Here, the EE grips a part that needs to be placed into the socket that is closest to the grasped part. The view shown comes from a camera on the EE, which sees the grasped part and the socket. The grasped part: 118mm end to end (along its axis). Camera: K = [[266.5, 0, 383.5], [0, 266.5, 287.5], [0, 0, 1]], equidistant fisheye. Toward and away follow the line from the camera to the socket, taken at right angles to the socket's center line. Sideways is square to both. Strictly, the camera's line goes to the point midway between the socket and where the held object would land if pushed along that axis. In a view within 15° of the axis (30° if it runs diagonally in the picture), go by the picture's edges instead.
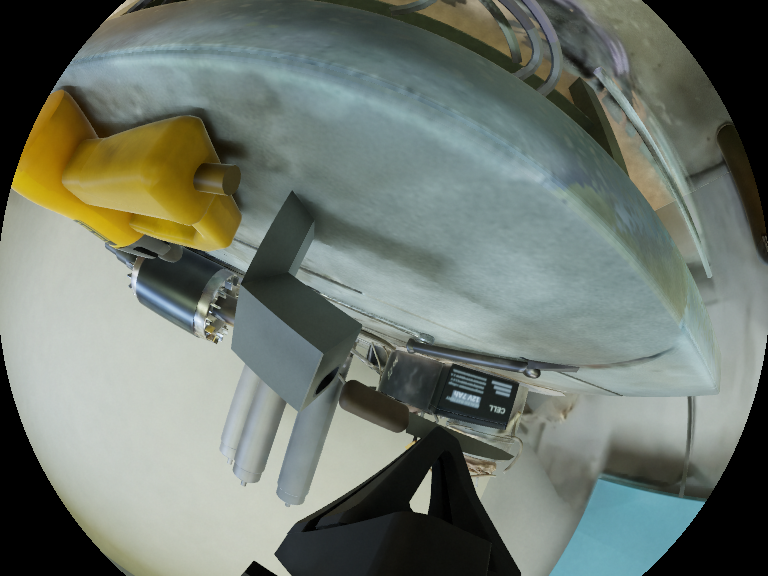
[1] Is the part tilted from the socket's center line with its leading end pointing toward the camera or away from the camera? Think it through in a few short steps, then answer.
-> If it were straight, the part would be seen about 82° from end-on
It's seen about 104° from end-on
Its tail end leans 104 - 82 = 22° away from the camera, so its leading end points toward the camera
=> toward

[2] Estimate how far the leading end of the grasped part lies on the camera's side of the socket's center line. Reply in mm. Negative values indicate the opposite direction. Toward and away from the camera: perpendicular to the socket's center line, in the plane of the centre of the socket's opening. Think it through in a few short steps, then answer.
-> Leading end at (342, 390), socket at (327, 380)
Gap along the axis ≈ 8.4 mm
Pushed straight in, it lands at (326, 379)
Its miss has a component of 1.6 px toward the camera
Scale that way ≈ 0.5 px/mm
Offset = 1.6 / 0.5 = 3.2 mm
=> 3.2
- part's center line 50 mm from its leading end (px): (434, 432)
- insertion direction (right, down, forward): [-0.82, -0.52, 0.24]
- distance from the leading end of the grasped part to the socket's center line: 3.2 mm
